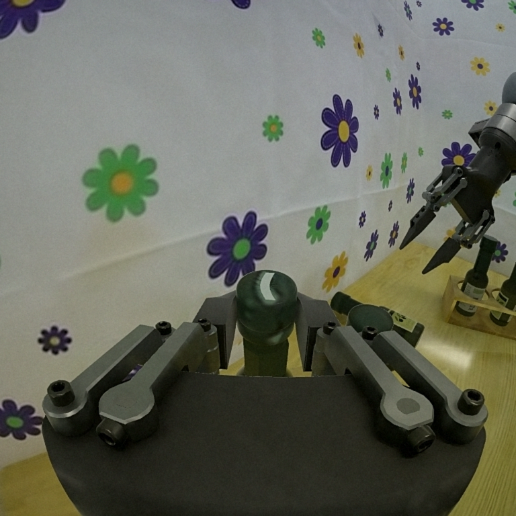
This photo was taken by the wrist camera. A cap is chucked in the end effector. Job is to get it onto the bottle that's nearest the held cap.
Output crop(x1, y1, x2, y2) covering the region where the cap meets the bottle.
crop(210, 250, 330, 370)
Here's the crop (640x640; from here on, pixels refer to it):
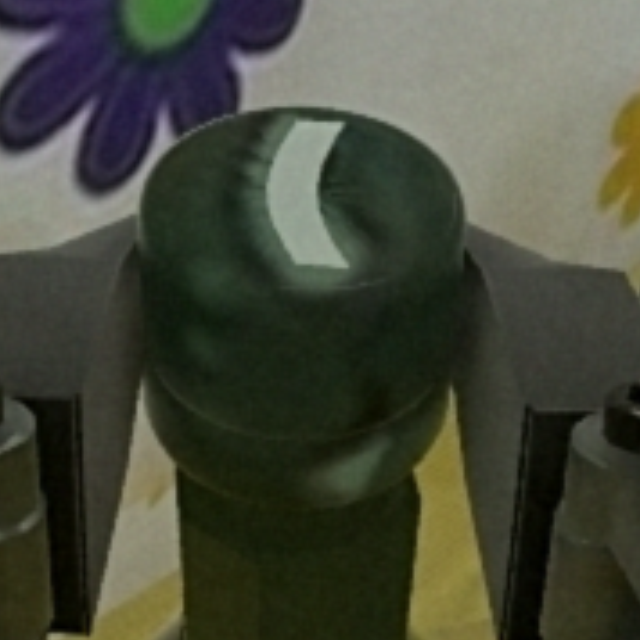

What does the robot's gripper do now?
Swing the cap's rear end 5 degrees to the far side, pivoting on its leading end. Move the cap 0.006 m to the near side. Then guide it straight on.
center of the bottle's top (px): (295, 475)
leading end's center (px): (295, 404)
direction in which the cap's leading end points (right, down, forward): [-0.01, 0.86, 0.51]
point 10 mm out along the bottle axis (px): (296, 403)
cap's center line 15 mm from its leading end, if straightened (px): (297, 290)
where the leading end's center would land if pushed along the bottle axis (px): (294, 435)
